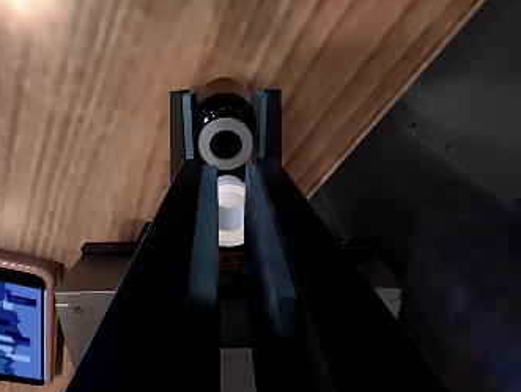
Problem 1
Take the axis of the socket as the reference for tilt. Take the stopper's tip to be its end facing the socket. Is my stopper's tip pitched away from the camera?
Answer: Yes.
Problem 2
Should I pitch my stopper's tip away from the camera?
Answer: No.
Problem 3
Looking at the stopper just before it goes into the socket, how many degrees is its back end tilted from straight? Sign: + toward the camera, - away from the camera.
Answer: +4°
